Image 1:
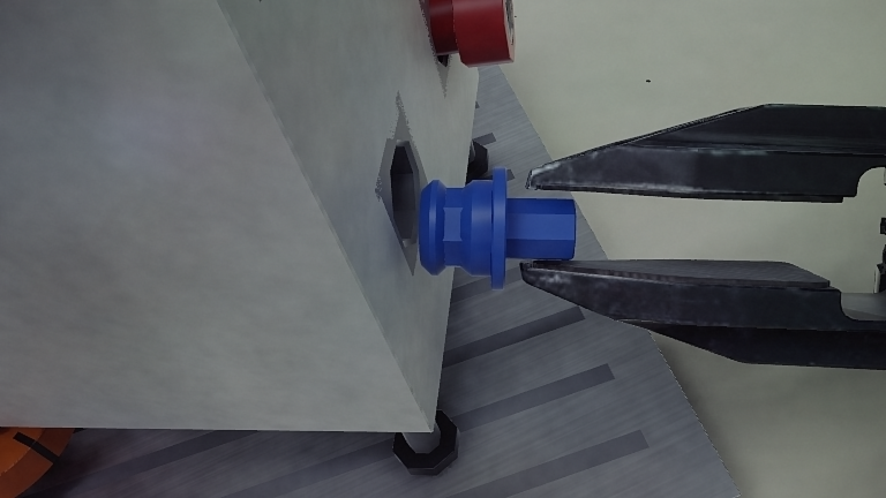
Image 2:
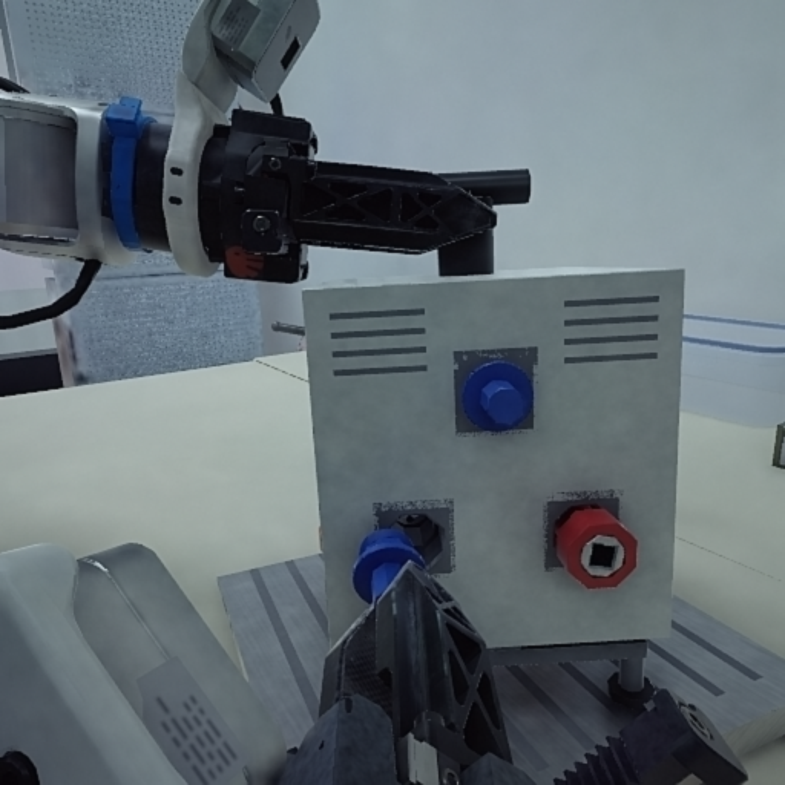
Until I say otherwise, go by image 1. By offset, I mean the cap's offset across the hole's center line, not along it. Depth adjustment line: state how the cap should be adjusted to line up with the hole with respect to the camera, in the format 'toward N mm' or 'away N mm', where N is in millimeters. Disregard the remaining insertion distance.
away 7.0 mm
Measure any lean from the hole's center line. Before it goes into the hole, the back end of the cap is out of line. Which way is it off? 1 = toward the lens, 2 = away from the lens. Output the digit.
2
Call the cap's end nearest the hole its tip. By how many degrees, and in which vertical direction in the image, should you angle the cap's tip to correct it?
4° down
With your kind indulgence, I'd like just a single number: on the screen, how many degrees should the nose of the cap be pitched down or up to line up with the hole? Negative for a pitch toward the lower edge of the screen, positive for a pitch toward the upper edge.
-4°
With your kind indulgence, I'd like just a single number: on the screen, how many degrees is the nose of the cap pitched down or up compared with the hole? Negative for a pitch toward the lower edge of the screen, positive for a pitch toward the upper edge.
+4°
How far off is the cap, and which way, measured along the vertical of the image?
6.9 mm toward the bottom
